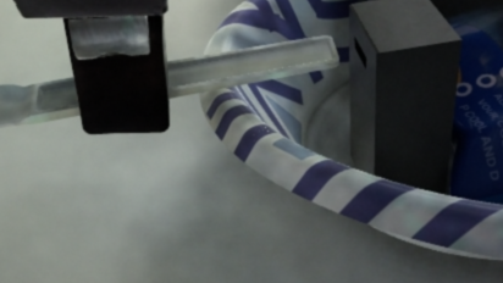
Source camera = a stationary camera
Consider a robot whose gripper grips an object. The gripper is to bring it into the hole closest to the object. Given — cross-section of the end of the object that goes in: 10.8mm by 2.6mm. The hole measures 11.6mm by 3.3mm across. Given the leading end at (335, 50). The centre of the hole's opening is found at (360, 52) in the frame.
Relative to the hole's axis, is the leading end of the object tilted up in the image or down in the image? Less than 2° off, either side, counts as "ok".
ok

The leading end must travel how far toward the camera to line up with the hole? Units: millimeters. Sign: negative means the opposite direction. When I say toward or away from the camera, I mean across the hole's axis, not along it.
-1

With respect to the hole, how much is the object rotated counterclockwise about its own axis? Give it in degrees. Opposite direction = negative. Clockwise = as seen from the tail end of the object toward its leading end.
-12

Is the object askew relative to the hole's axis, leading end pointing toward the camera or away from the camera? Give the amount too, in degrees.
Toward, 1°

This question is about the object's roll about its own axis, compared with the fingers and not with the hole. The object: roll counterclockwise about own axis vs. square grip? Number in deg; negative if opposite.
-12

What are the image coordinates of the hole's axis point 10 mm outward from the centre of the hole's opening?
(319, 59)

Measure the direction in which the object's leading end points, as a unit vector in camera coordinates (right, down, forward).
[0.97, -0.17, -0.15]

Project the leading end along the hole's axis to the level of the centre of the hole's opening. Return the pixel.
(360, 46)
